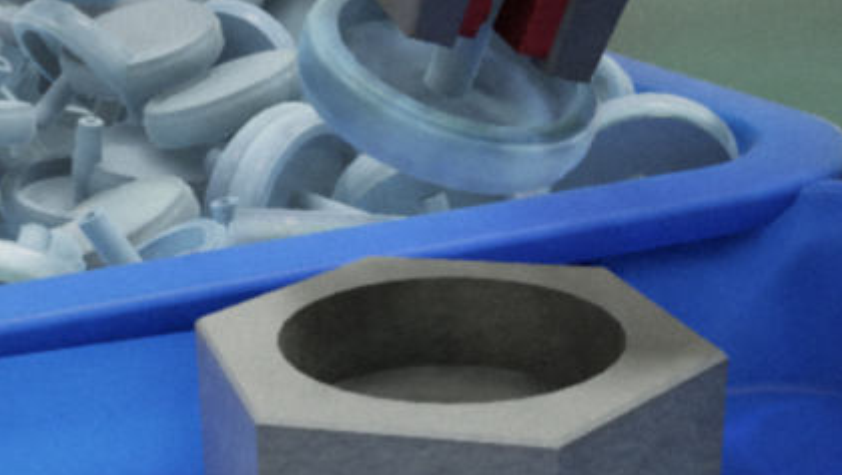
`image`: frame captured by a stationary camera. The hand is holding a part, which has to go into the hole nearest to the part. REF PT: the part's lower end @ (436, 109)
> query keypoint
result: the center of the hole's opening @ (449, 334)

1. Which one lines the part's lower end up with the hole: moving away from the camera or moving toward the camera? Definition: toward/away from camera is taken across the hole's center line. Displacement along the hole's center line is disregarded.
Toward
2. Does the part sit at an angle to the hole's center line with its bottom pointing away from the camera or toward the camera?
Away
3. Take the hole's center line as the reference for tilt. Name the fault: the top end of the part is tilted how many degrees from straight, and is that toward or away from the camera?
16 degrees toward the camera
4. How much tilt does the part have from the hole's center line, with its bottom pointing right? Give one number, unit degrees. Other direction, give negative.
-19
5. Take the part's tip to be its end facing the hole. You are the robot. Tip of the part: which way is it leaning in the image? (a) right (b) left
b
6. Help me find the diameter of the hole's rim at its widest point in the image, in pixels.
349 px
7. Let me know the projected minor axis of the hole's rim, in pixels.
127 px
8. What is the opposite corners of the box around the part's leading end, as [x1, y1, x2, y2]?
[297, 32, 573, 195]
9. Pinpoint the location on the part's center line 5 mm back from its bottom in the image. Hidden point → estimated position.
(452, 69)
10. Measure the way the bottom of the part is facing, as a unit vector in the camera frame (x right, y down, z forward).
[-0.26, 0.75, 0.61]
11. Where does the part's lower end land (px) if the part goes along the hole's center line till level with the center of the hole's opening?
(437, 322)
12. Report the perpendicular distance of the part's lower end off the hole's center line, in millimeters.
4 mm
